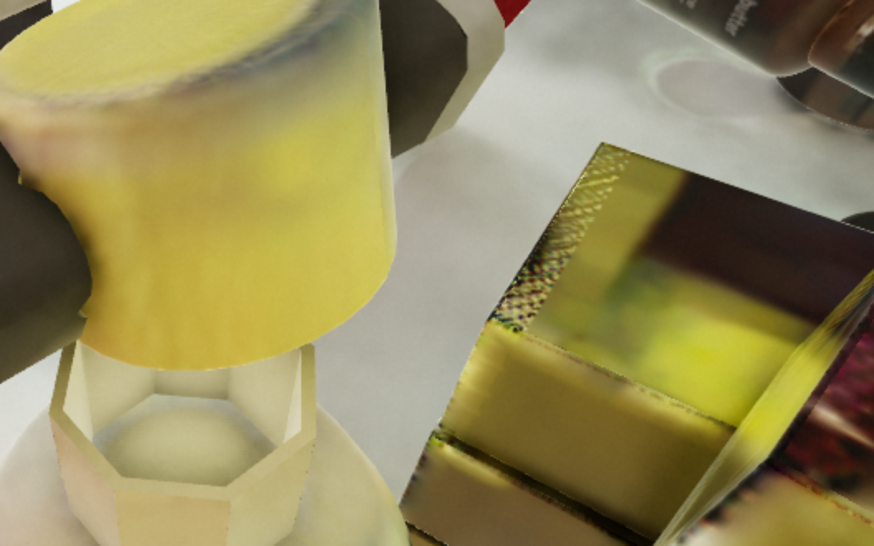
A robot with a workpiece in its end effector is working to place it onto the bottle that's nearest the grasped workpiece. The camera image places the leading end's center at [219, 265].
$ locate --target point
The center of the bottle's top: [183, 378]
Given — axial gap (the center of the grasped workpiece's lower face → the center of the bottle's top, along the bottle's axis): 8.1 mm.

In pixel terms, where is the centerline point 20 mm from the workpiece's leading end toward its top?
[178, 77]
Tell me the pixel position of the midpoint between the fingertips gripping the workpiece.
[246, 234]
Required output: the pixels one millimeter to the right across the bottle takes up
9.8
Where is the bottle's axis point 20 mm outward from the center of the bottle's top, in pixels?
[184, 242]
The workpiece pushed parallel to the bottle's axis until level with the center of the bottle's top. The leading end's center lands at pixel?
[216, 315]
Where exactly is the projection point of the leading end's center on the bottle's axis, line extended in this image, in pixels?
[183, 330]
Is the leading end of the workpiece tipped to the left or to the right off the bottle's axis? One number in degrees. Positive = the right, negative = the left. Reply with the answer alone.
+12
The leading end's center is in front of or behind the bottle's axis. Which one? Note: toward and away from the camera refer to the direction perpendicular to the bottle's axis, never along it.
Behind
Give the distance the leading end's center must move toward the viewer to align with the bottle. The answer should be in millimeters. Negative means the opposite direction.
+8.5
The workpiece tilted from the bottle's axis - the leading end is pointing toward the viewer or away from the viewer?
Toward
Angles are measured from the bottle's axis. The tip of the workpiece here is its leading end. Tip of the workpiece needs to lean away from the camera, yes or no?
Yes
